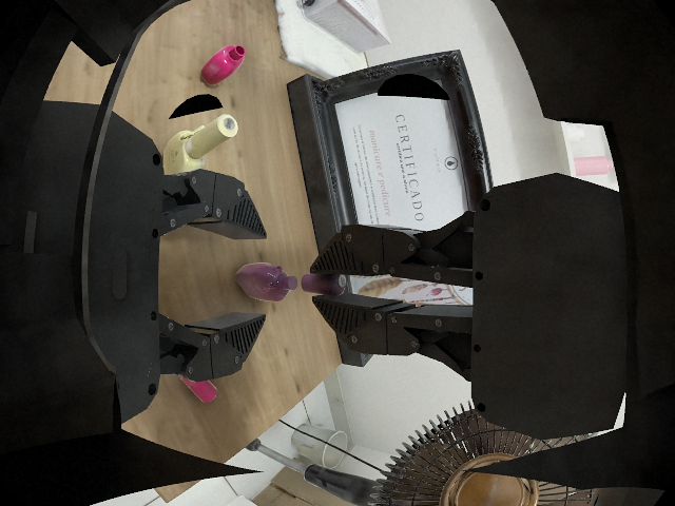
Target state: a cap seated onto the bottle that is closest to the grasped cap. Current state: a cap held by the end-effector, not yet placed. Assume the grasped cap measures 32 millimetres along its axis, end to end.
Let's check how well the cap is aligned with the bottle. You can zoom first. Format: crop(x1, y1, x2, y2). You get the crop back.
crop(280, 230, 390, 340)
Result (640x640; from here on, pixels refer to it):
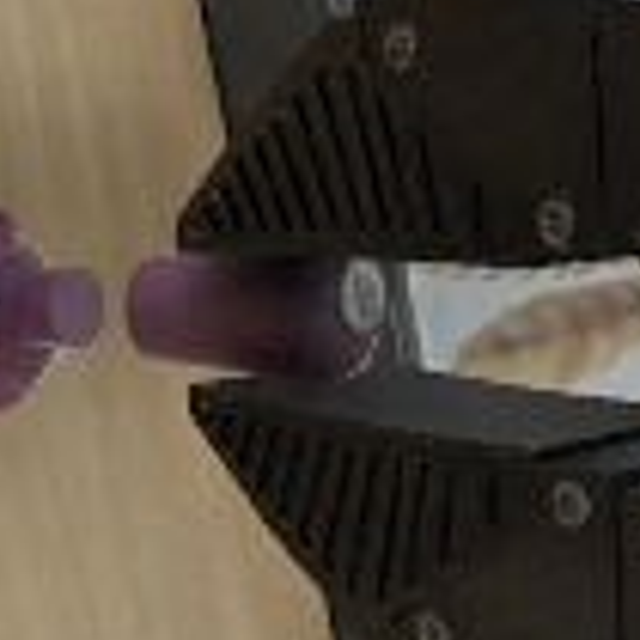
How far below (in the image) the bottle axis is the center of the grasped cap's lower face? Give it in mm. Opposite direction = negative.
0
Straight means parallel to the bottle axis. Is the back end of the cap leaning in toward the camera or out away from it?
toward
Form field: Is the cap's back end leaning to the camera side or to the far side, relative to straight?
The back end leans 4.2° to the camera side.
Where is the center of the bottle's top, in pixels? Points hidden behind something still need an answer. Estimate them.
(78, 307)
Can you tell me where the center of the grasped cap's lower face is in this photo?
(161, 307)
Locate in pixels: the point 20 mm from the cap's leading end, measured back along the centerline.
(273, 310)
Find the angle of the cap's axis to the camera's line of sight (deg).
45.6
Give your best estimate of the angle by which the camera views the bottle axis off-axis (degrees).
46.9
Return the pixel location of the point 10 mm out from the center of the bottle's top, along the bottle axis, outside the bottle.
(131, 307)
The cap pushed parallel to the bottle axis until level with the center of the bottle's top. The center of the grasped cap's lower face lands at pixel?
(79, 306)
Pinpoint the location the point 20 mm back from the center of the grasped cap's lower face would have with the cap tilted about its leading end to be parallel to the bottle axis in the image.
(281, 307)
